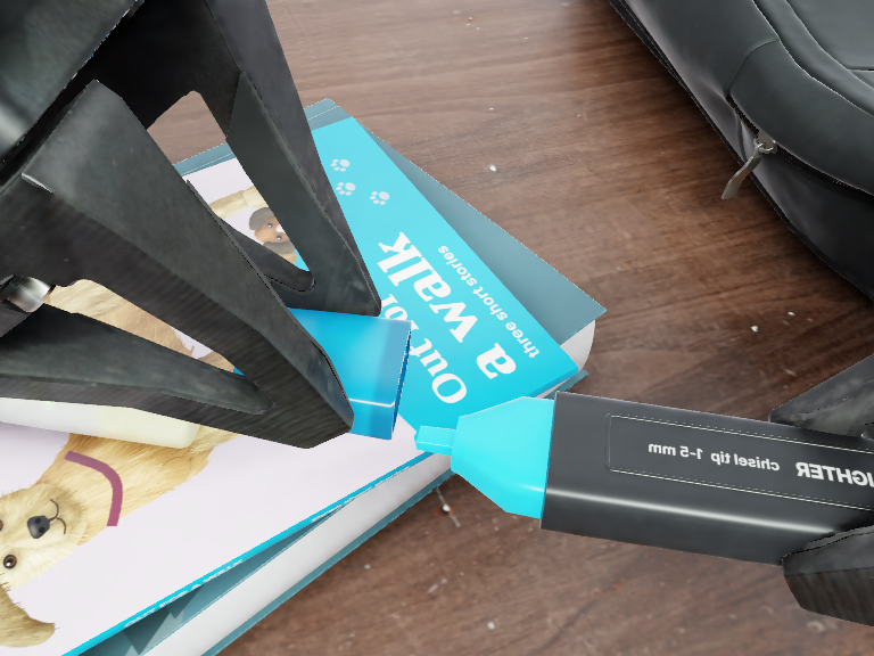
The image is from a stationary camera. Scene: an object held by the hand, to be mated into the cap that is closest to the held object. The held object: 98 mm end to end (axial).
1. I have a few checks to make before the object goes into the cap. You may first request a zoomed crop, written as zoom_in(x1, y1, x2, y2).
zoom_in(240, 286, 610, 656)
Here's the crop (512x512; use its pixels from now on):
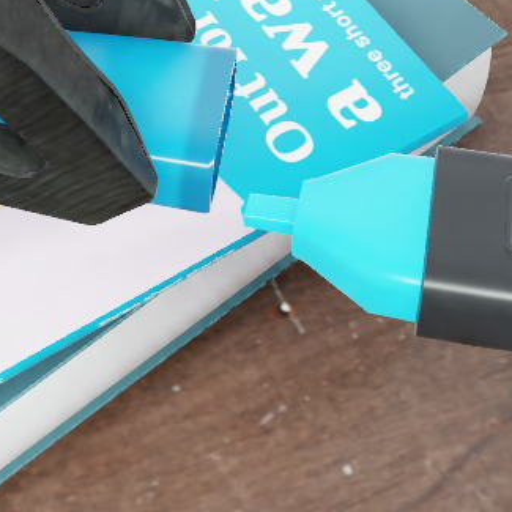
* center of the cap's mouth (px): (224,128)
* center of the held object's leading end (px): (240,208)
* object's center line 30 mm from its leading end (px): (461,242)
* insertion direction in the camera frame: [-0.99, -0.14, 0.02]
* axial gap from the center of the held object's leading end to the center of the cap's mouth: 4.5 mm
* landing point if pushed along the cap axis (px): (207,203)
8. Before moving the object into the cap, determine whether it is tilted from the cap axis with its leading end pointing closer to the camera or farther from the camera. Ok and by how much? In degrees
farther, 6.0°
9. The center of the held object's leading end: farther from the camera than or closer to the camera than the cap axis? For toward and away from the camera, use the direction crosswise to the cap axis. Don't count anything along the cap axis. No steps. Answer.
closer
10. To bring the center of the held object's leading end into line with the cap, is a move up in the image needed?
yes
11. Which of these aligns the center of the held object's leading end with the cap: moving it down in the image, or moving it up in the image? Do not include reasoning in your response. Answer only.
up
